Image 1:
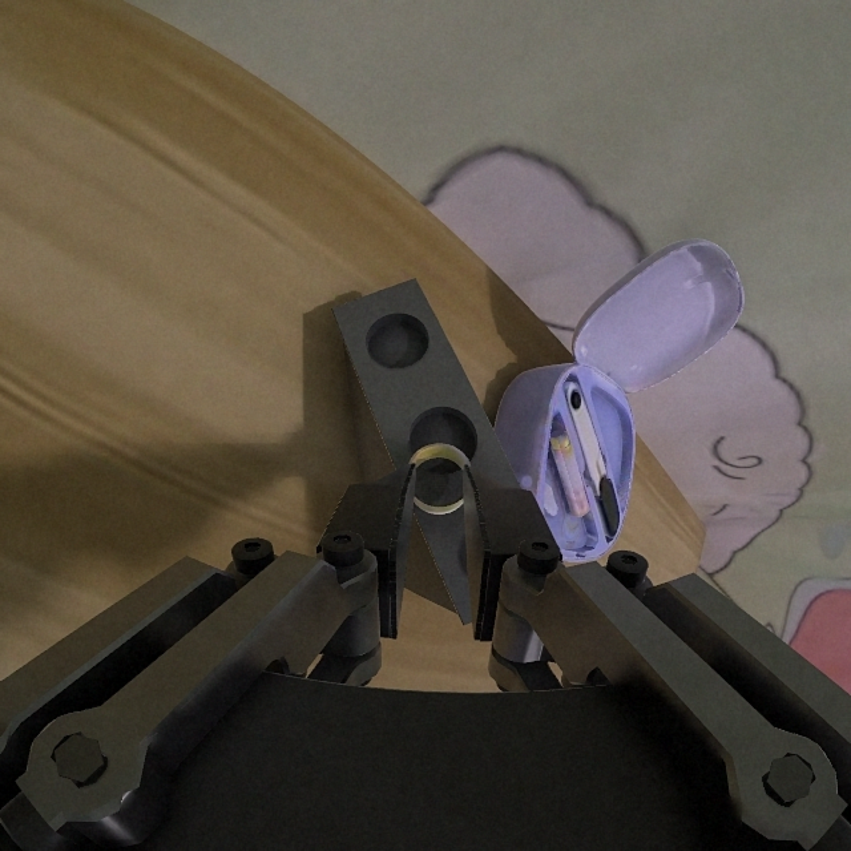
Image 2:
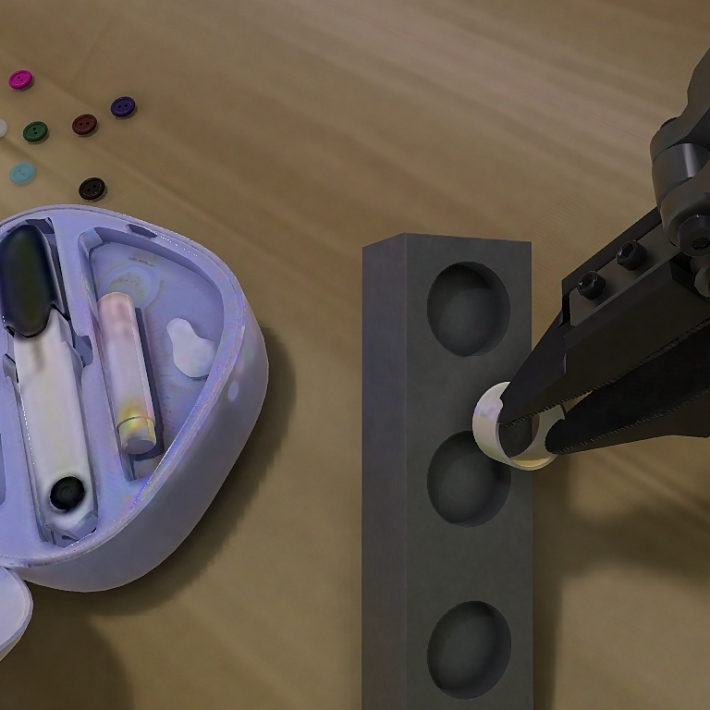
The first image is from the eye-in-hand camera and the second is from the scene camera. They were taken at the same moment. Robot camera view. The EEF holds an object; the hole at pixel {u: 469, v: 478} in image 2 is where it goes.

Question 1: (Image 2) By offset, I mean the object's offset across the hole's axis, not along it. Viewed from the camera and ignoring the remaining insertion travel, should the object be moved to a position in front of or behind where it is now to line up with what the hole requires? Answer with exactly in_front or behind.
in_front
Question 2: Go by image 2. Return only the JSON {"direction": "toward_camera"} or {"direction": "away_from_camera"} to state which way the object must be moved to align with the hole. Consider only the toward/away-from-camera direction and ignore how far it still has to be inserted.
{"direction": "toward_camera"}
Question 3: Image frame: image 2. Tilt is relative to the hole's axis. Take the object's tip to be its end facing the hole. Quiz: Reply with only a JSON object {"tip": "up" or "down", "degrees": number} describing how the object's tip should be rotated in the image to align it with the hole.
{"tip": "down", "degrees": 6}
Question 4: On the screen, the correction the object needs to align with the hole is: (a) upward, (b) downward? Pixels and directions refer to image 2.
(b) downward
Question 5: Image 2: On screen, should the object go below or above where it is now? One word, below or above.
below
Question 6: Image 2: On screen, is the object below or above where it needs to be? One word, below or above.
above
